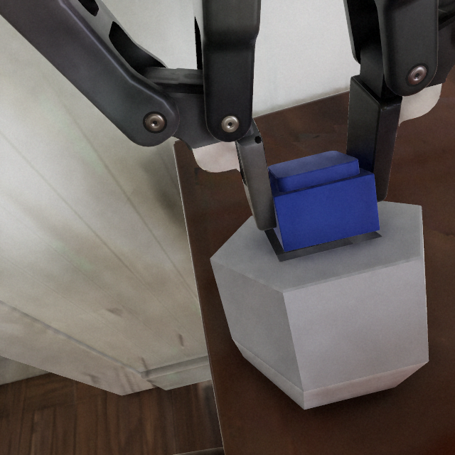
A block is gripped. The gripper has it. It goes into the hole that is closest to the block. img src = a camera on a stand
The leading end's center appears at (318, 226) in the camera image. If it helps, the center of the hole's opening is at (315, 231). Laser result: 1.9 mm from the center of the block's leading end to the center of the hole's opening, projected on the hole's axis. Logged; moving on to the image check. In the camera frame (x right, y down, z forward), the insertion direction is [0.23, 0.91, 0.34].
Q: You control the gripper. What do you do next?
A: Turn the block 2° counterclockwise, as seen from its rear end. Move the block 2 mm left. Then guide it straight in.
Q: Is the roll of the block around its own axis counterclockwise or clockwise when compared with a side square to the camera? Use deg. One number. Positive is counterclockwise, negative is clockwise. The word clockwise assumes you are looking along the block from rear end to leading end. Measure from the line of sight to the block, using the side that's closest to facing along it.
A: 12
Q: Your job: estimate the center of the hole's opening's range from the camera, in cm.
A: 13.7 cm
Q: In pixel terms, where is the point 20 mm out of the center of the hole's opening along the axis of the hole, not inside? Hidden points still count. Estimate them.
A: (306, 179)
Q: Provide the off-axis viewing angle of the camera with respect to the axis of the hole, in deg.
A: 67°
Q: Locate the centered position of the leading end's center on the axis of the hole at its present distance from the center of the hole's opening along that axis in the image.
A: (314, 226)
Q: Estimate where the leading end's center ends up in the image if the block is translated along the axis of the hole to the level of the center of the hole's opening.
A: (319, 231)
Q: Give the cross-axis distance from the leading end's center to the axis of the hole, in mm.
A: 2 mm
